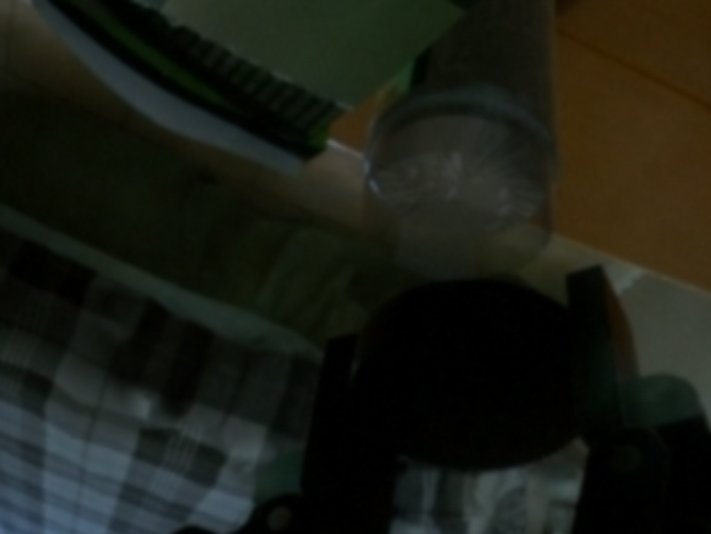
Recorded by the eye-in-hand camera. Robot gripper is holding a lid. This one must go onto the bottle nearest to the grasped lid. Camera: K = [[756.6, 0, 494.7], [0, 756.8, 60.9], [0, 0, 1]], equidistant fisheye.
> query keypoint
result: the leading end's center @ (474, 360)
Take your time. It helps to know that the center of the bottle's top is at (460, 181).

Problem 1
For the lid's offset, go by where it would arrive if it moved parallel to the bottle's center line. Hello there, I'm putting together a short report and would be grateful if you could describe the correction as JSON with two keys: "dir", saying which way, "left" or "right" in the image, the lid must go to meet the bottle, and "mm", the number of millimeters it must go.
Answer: {"dir": "left", "mm": 5.8}
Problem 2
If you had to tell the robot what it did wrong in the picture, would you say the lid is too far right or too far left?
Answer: I'd say it's too far right.
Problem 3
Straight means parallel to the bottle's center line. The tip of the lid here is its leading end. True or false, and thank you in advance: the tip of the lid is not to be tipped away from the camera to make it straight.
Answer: True
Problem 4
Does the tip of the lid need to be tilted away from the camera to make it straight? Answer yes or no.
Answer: no
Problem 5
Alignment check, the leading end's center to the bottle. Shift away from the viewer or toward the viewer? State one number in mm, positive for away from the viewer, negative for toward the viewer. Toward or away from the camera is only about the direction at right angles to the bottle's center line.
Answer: -11.3
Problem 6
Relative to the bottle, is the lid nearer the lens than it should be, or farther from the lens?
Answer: Farther
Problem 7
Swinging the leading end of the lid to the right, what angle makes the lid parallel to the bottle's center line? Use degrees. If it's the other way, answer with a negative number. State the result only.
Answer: 1
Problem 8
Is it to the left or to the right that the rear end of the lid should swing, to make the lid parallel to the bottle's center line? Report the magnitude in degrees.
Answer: left, 1 degree
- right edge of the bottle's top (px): (547, 188)
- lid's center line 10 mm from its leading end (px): (473, 401)
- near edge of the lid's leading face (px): (482, 278)
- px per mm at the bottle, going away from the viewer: 3.3
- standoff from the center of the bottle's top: 37.0 mm
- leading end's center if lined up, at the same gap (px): (445, 326)
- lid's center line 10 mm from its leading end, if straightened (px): (471, 405)
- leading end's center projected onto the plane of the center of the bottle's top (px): (483, 218)
